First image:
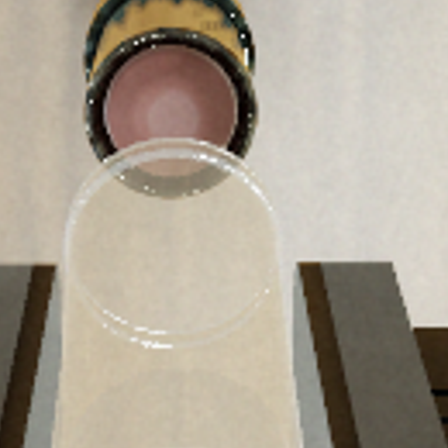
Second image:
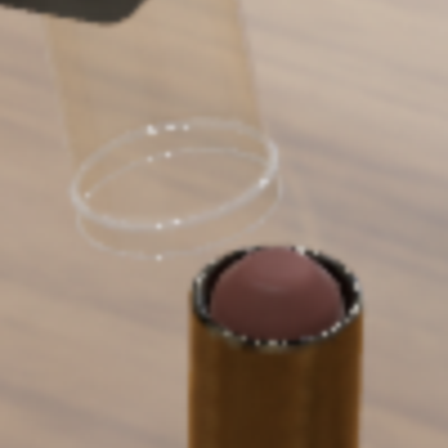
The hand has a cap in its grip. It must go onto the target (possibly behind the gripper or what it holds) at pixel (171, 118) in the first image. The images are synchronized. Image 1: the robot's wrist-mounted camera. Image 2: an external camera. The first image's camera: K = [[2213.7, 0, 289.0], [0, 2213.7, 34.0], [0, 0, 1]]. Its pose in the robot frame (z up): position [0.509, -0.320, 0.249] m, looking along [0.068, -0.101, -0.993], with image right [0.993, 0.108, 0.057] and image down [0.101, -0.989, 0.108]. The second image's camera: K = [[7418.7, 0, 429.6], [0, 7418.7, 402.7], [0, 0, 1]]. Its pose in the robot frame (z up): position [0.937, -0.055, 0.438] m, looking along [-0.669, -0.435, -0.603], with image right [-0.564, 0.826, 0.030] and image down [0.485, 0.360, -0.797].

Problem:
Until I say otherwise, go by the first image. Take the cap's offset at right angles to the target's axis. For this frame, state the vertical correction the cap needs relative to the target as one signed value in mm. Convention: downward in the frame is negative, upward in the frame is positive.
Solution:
+9.6 mm

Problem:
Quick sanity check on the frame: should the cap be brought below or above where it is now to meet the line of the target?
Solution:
Above

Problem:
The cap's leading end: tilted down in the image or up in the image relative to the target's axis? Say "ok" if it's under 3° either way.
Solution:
Up

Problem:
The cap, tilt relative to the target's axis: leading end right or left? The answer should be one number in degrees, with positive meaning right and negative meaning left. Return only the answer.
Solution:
-0.1

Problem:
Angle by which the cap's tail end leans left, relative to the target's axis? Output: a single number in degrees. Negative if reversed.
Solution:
-0.1
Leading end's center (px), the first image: (173, 236)
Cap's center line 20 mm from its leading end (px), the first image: (175, 343)
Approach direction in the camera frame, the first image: [-0.06, -0.11, 0.99]
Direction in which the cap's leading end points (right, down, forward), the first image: [-0.06, -0.31, 0.95]
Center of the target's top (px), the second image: (277, 265)
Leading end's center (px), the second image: (180, 204)
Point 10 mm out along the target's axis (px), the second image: (279, 170)
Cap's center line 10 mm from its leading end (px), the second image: (159, 104)
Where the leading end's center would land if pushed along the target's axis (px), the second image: (180, 233)
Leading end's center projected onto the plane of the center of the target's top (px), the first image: (173, 229)

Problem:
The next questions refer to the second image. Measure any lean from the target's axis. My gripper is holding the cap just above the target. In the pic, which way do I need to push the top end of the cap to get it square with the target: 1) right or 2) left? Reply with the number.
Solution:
1

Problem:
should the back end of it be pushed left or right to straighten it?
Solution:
right

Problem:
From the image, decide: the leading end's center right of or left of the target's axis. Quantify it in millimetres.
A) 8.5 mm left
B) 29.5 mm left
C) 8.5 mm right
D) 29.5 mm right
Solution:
A
